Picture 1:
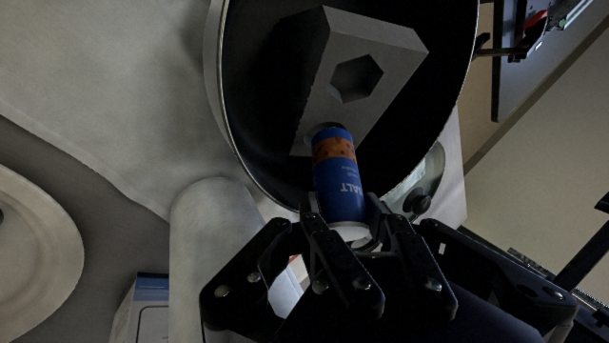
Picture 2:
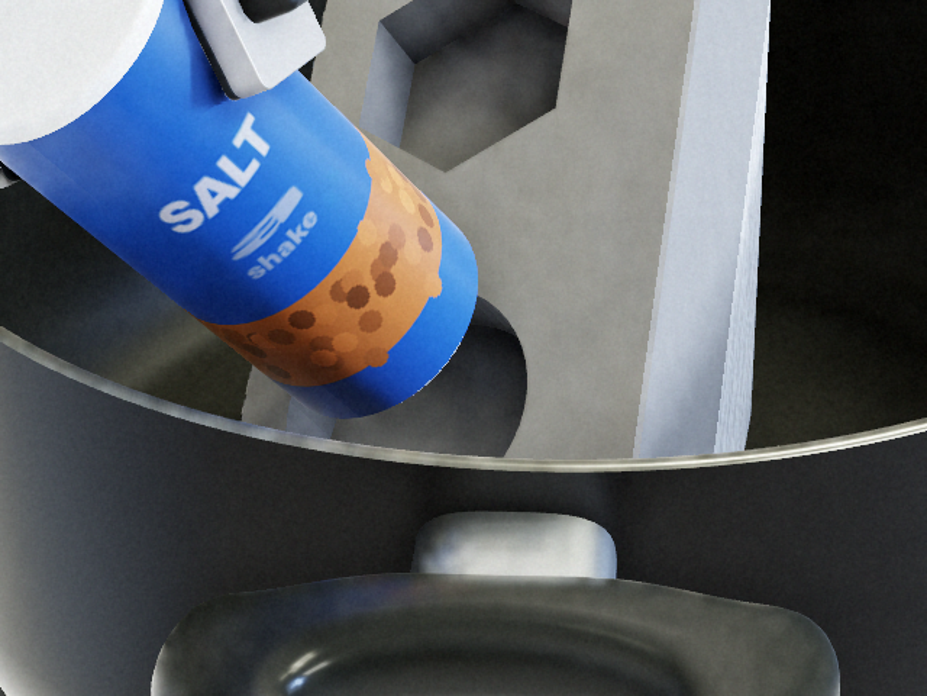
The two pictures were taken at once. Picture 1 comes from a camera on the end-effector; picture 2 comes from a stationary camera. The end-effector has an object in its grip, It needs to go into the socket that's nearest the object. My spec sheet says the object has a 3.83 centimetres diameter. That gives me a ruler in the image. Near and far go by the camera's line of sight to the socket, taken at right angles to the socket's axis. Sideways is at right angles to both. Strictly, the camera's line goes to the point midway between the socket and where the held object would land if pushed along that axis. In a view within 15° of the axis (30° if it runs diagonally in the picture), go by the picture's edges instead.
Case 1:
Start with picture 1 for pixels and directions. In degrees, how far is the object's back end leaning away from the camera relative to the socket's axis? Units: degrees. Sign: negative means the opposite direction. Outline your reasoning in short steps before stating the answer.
If it were straight, the object would be seen about 54° from end-on
It's seen about 49° from end-on
Its back end leans 54 - 49 = 5° closer to the camera, so its leading end points farther from the camera
So: -5
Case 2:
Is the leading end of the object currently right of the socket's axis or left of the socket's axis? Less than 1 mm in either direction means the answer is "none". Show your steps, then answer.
Leading end at [331, 141], socket at [325, 137]
Gap along the axis ≈ 13.4 mm
Pushed straight in, it lands at [328, 130]
Its miss has a component of 4.7 px right
Scale that way ≈ 1.01 px/mm
Offset = 4.7 / 1.01 = 4.7 mm
So: Right
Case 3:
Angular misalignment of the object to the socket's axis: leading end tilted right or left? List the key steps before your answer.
Leading end at [331, 141]
50 mm back along its center line: [337, 187]
If it were straight, that would be at [342, 188]
The difference has a component of 4.7 px left
At about 1.22 px/mm, that's 4.7 / 1.22 = 3.9 mm
Its back end leans asin(3.9 / 50) = 4° that way, so its leading end points right
So: Right
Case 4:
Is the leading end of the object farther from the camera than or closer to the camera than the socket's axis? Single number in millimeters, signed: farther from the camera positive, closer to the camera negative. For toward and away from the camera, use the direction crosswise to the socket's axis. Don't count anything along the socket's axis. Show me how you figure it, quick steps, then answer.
Picture 1: leading end at [331, 141], socket at [325, 137]
Picture 2: leading end at [378, 315], socket at [404, 404]
Let g be the gap along the axis, d the offset away from picture 1's camera, and s the offset to the right in picture 1
s ≈ 4.7 mm
In picture 1 it looks 5.2 mm out along the axis: 0.79 g + 0.61 d - 0.01 s = 5.2
In picture 2 it looks 13.1 mm out along the axis: 0.6 g - 0.74 d - 0.3 s = 13.1
Solving: g = 13.4 mm, d = -8.7 mm
So: -8.7
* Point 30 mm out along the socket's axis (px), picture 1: [330, 161]
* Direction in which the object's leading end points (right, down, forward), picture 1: [-0.02, -0.83, 0.55]
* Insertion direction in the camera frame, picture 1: [-0.12, -0.86, 0.50]
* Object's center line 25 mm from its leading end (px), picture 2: [295, 240]
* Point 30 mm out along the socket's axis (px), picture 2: [321, 325]
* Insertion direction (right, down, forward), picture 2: [0.41, 0.43, 0.80]
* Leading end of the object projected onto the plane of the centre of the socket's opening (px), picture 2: [413, 350]
